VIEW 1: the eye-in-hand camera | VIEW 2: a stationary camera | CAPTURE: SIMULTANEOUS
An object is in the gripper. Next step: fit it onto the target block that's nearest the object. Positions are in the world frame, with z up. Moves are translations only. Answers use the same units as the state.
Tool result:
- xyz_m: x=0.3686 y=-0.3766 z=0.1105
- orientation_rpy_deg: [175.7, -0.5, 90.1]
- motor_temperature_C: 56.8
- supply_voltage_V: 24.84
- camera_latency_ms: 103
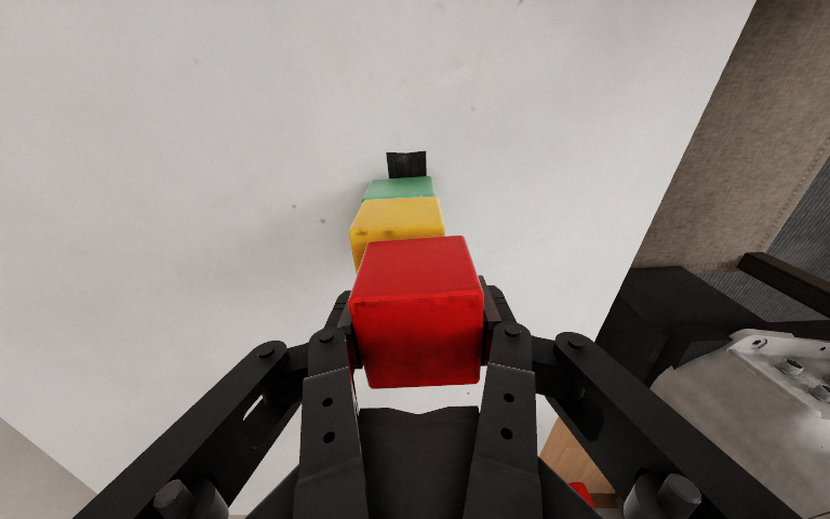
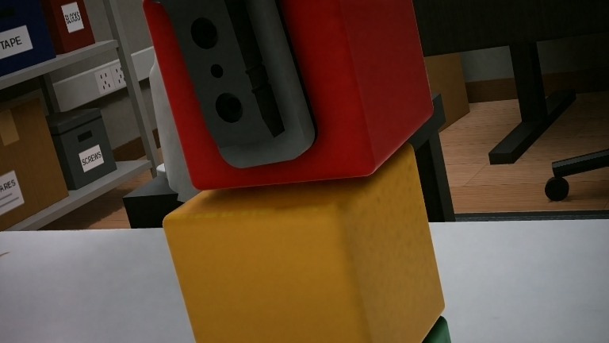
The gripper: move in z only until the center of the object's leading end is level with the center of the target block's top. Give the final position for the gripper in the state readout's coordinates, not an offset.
x=0.3686 y=-0.3766 z=0.1083
